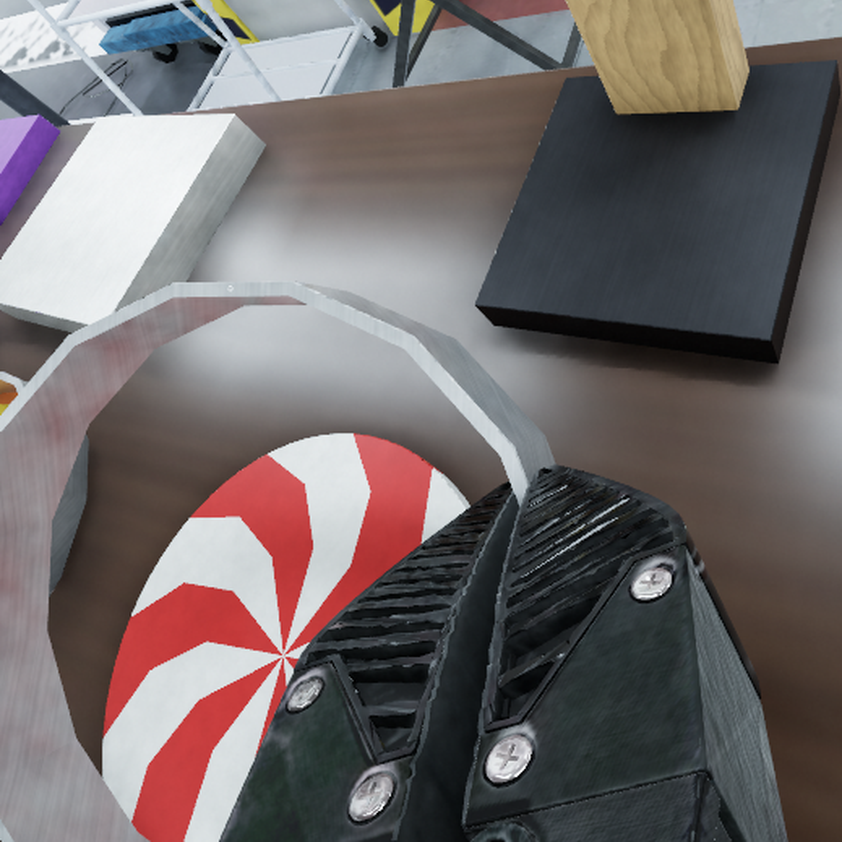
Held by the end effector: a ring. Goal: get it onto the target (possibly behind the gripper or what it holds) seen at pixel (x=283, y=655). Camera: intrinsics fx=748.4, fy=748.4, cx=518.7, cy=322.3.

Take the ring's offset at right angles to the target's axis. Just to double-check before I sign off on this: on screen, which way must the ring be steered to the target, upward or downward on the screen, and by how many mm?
Downward, 12.2 mm
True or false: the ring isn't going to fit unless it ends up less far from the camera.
False
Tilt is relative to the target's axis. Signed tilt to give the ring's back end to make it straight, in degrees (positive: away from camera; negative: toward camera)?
+13.1°
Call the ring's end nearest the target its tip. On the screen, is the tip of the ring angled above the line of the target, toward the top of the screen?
Yes
